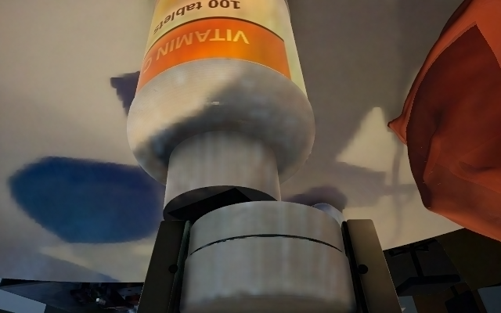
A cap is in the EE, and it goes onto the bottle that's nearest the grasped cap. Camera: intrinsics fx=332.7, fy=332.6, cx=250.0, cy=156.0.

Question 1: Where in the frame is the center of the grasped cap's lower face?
(265, 238)
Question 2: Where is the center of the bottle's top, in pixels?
(223, 217)
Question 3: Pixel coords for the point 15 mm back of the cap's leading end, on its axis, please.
(266, 300)
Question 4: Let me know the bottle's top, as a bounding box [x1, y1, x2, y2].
[162, 185, 282, 241]
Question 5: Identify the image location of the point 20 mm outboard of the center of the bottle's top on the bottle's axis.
(224, 297)
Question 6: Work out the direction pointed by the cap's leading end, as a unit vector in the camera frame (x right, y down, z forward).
[0.00, -0.79, 0.61]
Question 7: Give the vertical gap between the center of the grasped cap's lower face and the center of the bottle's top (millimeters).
6 mm
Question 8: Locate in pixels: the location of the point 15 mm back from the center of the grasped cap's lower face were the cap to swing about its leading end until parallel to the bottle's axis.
(270, 300)
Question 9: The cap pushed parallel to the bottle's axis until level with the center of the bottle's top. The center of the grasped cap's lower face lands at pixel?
(263, 217)
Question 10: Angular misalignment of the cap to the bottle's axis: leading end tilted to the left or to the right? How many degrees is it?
right, 3°
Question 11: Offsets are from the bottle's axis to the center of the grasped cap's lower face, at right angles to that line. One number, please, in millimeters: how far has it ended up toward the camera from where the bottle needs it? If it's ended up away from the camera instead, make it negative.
-2 mm
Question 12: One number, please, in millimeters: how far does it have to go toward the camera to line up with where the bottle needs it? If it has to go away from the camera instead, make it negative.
+2 mm
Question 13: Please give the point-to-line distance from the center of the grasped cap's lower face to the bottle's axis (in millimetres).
11 mm
